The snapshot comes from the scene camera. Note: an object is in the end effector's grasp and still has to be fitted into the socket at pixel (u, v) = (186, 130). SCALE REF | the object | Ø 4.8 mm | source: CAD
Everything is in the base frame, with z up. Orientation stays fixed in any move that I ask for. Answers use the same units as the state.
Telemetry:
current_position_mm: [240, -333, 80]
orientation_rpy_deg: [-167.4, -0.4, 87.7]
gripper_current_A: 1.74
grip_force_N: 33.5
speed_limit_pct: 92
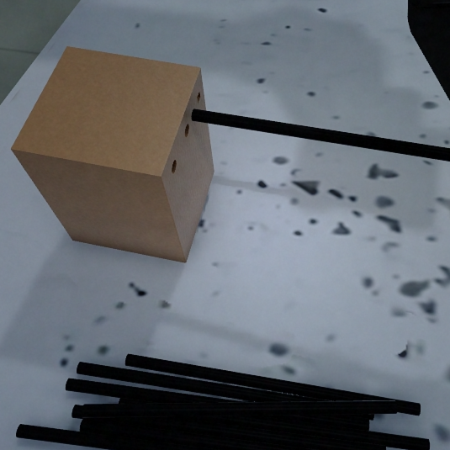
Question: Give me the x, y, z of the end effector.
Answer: [240, -333, 80]

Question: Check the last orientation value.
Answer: [-167.4, -0.4, 87.7]

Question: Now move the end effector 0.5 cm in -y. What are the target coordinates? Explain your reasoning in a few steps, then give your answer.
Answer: Now at [240, -333, 80]
Move by [0, -5, 0]
x: 240 + 0 = 240
y: -333 - 5 = -338
z: 80 + 0 = 80
Answer: [240, -338, 80]
